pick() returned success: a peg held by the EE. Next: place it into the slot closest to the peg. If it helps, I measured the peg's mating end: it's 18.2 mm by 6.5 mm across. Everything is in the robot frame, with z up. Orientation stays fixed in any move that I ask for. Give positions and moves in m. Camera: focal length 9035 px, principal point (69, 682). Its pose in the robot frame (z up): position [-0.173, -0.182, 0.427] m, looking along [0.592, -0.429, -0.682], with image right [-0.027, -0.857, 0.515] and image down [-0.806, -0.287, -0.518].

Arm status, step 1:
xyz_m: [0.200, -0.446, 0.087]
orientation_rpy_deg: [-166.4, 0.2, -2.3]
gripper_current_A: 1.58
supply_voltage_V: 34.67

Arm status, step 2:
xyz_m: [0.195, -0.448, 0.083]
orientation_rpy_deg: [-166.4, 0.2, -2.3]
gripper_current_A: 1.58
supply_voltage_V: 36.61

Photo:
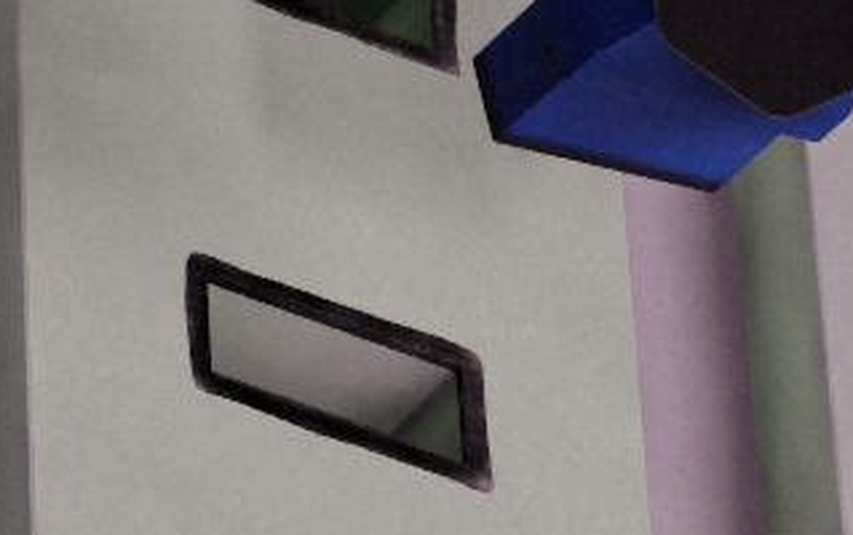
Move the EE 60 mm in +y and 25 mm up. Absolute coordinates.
[0.195, -0.388, 0.108]
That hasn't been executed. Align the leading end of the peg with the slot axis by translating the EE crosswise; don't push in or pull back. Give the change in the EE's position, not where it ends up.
[0.000, 0.001, 0.000]
